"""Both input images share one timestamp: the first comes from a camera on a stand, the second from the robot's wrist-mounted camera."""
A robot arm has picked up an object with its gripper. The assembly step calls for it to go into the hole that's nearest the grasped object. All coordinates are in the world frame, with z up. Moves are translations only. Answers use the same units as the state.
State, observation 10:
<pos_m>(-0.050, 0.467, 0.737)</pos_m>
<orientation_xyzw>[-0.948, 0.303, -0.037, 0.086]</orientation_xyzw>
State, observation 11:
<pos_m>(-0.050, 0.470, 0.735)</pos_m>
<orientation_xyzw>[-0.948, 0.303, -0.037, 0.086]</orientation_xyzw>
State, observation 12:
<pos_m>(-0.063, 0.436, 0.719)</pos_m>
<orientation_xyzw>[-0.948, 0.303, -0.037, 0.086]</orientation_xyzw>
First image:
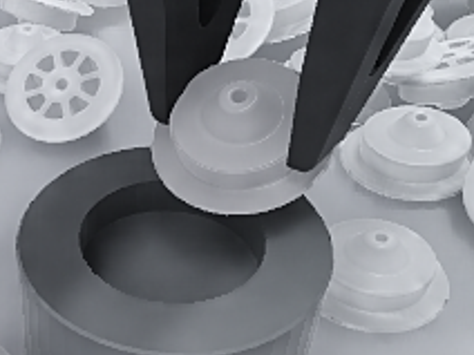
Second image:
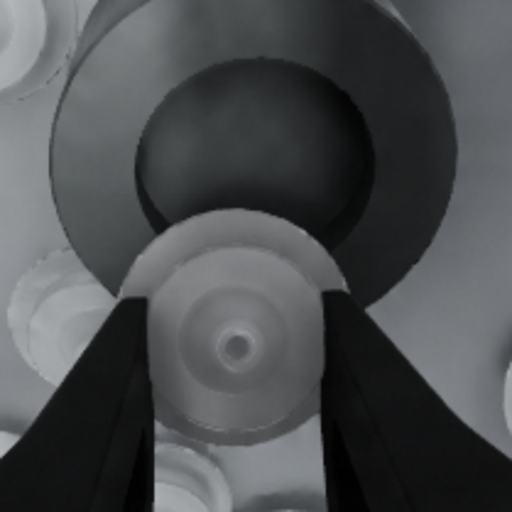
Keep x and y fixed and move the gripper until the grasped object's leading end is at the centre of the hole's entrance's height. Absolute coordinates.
(-0.063, 0.436, 0.708)
